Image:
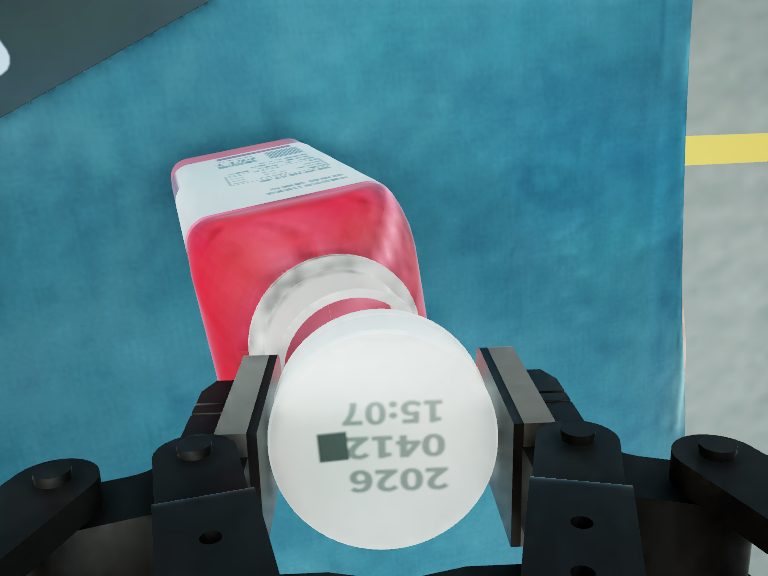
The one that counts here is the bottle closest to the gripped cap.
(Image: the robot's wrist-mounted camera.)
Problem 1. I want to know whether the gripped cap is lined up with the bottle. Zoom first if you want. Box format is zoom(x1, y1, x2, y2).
zoom(140, 176, 540, 576)
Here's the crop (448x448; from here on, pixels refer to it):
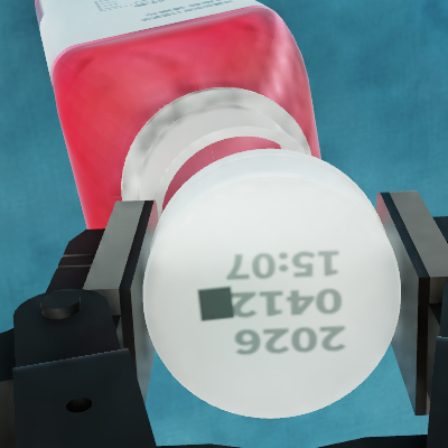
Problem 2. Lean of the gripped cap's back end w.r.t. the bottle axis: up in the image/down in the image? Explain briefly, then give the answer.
Leading end at (269, 264)
10 mm back along its center line: (271, 285)
If it were straight, that would be at (286, 290)
The difference has a component of 6.0 px up in the image
At about 5.74 px/mm, that's 6.0 / 5.74 = 1.0 mm
Its back end leans asin(1.0 / 10) = 6° that way, so its leading end points down in the image
Final answer: Up
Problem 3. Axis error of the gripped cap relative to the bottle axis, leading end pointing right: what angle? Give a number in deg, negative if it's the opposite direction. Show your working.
Leading end at (269, 264)
10 mm back along its center line: (271, 285)
If it were straight, that would be at (286, 290)
The difference has a component of 14.8 px left
At about 6.09 px/mm, that's 14.8 / 6.09 = 2.4 mm
Its back end leans asin(2.4 / 10) = 14° that way, so its leading end points right
Final answer: 14
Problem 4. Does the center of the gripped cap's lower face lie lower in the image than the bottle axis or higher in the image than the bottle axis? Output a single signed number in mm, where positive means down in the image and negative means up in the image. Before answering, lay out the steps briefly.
Leading end at (269, 264), bottle at (240, 212)
Gap along the axis ≈ 18.9 mm
Pushed straight on, it lands at (242, 223)
Its miss has a component of 11.4 px down in the image
Scale that way ≈ 4.95 px/mm
Offset = 11.4 / 4.95 = 2.3 mm
Final answer: 2.3
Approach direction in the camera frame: [-0.28, -0.26, 0.92]
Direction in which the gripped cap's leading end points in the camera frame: [-0.03, -0.17, 0.98]
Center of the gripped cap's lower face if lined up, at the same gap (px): (267, 252)
